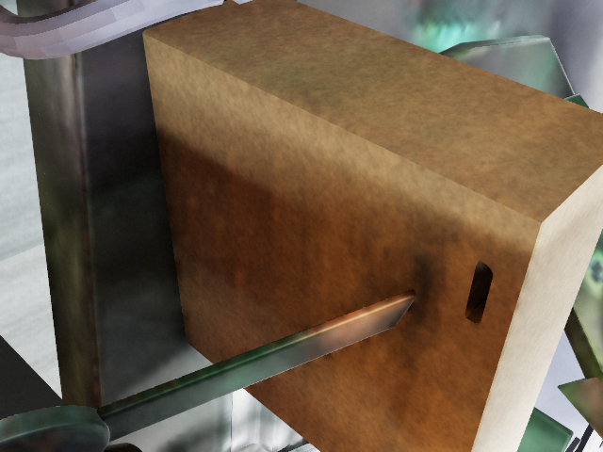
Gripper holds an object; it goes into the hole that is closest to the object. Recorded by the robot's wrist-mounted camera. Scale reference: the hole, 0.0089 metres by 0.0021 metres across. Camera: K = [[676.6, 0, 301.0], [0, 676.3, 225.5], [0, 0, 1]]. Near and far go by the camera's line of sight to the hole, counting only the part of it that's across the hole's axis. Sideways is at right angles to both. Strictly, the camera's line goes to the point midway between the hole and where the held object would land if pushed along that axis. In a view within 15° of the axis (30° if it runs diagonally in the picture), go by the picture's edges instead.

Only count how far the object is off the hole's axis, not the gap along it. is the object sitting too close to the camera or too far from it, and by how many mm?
too far from the camera, 8 mm
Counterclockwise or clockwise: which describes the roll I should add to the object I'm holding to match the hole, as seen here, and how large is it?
Counterclockwise, 19°.
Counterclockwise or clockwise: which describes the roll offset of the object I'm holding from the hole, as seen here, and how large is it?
Clockwise, 19°.
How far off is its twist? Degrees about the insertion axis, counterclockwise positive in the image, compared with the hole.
-19
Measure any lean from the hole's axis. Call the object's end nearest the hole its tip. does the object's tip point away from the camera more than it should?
no
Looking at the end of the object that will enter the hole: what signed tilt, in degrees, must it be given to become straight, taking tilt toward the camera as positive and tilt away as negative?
-5°
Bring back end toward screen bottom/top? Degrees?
Toward screen bottom, 17°
